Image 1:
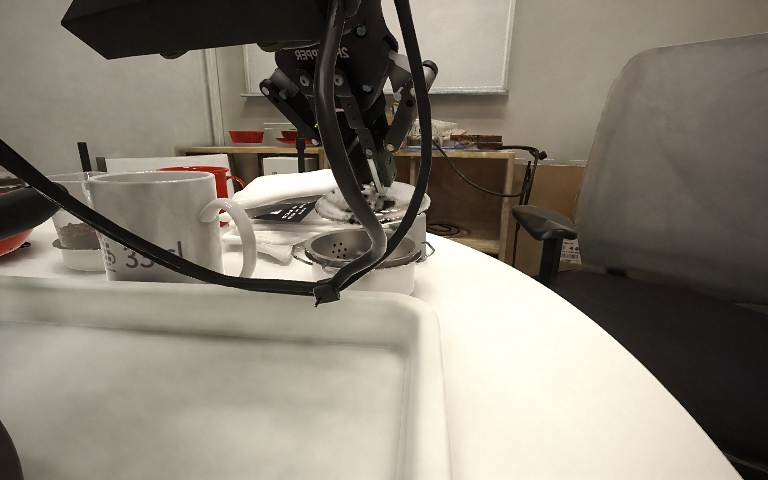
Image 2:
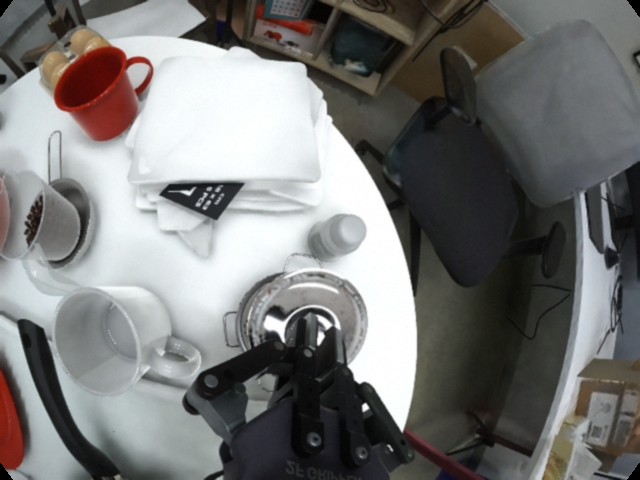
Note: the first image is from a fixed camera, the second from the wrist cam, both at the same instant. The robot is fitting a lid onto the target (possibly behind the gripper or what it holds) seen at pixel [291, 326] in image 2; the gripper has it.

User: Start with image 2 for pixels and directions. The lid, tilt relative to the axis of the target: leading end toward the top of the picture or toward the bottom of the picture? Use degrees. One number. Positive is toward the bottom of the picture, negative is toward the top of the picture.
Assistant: -10

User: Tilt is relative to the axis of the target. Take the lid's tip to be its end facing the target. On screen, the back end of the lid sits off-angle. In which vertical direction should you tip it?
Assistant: Up

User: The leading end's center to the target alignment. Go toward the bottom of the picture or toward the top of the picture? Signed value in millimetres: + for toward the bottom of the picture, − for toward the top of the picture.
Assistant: +3.2

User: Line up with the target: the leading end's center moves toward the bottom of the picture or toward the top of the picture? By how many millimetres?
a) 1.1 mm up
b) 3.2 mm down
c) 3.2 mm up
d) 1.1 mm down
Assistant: b

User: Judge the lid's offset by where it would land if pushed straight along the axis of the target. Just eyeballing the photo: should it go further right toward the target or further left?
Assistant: It should go further left.

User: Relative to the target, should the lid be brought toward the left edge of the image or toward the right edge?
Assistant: It should be brought toward the left edge.

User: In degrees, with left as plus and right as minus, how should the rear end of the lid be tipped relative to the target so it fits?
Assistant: -4°

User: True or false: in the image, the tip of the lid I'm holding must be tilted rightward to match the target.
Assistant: False
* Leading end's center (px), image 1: (372, 202)
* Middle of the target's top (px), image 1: (363, 242)
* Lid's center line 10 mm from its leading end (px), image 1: (372, 191)
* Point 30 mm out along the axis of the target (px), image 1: (363, 208)
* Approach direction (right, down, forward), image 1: [-0.02, 0.96, 0.27]
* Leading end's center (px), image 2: (309, 328)
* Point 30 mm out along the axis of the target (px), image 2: (299, 332)
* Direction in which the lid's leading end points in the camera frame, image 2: [-0.23, -0.01, 0.97]
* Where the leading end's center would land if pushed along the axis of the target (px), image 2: (299, 322)
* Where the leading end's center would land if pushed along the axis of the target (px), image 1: (372, 241)

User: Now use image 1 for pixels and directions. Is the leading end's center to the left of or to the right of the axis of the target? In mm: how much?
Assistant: 7.6 mm right

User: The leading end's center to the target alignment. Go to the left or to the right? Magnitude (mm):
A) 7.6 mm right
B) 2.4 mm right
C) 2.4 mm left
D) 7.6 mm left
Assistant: D

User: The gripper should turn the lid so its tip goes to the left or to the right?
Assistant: So the tip goes to the left.
